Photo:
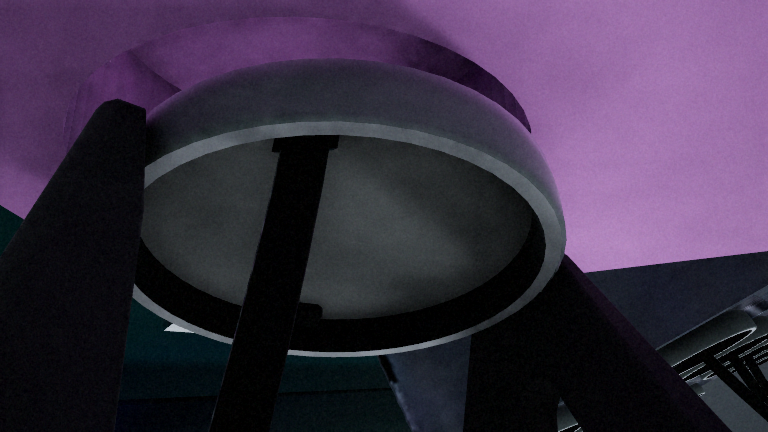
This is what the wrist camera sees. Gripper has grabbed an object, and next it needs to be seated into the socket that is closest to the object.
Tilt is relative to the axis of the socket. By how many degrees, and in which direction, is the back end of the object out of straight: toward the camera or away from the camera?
8°, toward the camera
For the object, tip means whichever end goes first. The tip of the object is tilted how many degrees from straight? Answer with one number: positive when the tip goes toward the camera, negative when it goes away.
-8°
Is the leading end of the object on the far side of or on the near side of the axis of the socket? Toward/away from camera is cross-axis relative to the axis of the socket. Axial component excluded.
near side
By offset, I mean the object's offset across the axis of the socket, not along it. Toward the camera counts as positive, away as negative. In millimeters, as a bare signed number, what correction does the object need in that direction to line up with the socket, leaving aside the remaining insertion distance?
-3
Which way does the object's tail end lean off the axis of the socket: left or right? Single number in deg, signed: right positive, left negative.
-1
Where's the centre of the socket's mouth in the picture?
[305, 171]
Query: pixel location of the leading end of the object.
[336, 200]
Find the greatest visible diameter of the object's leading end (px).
417
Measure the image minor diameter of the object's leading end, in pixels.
246
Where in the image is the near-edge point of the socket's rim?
[300, 16]
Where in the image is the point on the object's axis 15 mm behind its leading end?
[334, 321]
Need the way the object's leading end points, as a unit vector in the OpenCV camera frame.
[-0.02, -0.83, 0.56]
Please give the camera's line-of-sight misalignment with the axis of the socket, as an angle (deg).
60
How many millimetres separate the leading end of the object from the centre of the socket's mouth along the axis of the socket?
6 mm
